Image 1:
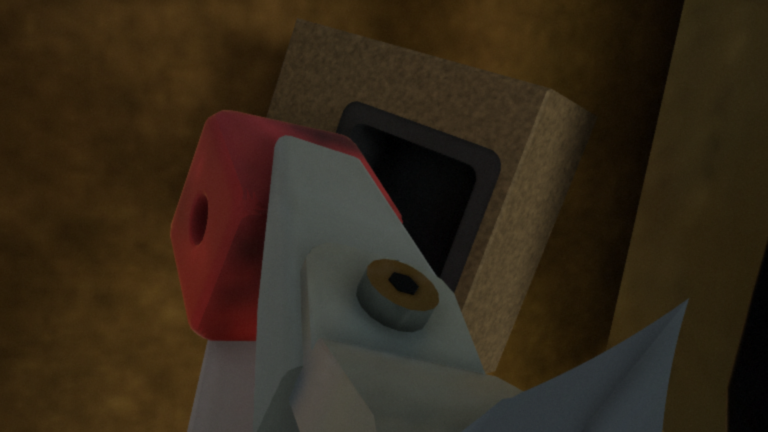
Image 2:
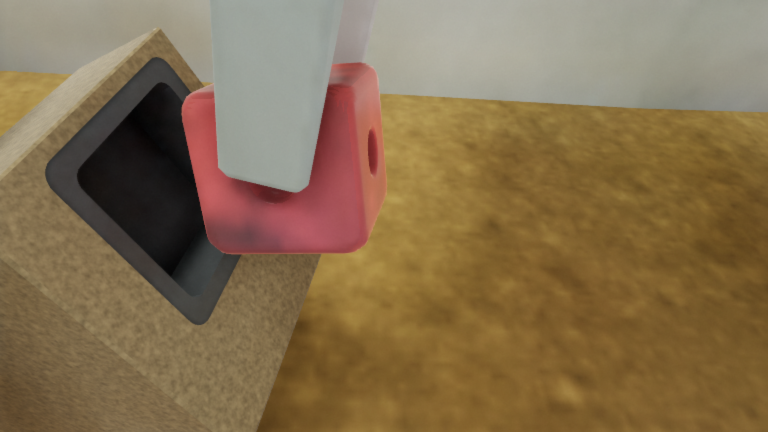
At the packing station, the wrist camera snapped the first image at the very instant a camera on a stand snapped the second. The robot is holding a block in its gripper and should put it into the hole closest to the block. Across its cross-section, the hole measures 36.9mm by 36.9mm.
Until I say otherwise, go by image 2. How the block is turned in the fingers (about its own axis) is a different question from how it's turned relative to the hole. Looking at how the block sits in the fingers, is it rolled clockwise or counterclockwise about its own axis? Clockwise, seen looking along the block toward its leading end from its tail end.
Clockwise
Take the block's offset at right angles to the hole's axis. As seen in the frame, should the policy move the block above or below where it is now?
Below
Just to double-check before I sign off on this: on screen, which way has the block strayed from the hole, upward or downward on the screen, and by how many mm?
Upward, 3.0 mm
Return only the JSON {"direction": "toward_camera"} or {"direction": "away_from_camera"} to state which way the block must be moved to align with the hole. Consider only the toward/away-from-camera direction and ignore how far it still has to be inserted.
{"direction": "toward_camera"}
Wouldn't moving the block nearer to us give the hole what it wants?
Yes
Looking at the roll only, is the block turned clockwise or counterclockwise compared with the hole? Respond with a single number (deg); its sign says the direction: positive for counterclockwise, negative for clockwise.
-19
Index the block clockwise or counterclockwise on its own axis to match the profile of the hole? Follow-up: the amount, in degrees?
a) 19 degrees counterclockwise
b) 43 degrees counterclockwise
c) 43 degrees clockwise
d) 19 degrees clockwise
a
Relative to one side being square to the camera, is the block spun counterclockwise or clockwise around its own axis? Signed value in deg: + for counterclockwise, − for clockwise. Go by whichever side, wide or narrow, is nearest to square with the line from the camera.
16
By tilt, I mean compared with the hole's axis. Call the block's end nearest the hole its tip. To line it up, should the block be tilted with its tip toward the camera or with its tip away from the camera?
Tilt it 13° with its tip away from the camera.
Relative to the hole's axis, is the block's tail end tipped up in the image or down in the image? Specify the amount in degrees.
Down, 16 degrees
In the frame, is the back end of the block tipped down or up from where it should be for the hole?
down
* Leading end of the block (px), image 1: (350, 237)
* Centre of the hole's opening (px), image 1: (386, 218)
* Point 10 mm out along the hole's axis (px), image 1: (359, 216)
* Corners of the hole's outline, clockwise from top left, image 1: (354, 120), (480, 168), (420, 328), (307, 260)
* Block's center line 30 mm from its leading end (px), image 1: (214, 221)
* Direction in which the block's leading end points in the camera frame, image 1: [0.83, 0.12, 0.54]
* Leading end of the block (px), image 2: (224, 157)
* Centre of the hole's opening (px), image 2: (179, 187)
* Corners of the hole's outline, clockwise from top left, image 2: (162, 76), (255, 194), (197, 303), (70, 177)
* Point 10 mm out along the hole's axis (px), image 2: (212, 175)
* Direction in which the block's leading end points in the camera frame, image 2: [-0.99, 0.02, 0.17]
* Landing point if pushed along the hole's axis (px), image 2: (185, 171)
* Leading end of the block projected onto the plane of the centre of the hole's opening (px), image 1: (382, 239)
